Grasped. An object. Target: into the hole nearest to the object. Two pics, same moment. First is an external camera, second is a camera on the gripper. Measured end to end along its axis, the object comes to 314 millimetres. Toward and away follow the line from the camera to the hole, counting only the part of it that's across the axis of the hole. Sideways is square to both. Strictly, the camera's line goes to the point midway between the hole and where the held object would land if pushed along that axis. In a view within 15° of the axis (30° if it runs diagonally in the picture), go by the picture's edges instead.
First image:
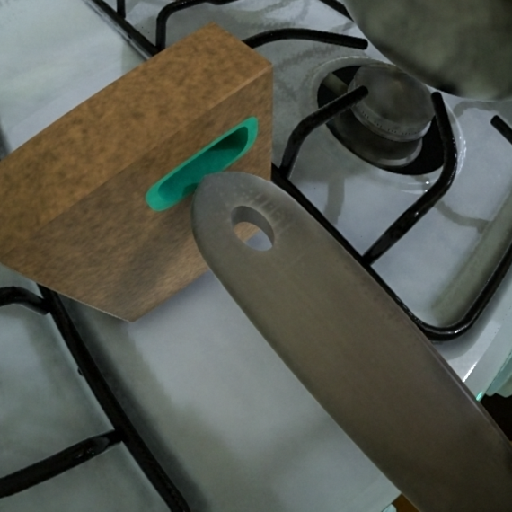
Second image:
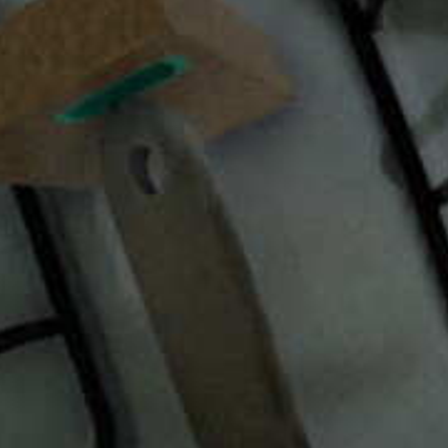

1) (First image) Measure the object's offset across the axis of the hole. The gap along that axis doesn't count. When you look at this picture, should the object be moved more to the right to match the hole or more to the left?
right
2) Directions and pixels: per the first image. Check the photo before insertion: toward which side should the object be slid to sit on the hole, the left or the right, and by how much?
The right, 2.5 mm
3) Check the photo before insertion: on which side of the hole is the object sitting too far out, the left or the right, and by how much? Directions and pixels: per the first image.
The left, 2.5 mm
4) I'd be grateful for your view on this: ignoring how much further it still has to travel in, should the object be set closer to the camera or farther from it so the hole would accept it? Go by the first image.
closer
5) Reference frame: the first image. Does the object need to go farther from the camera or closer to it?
Closer to the camera, by 4.4 mm.
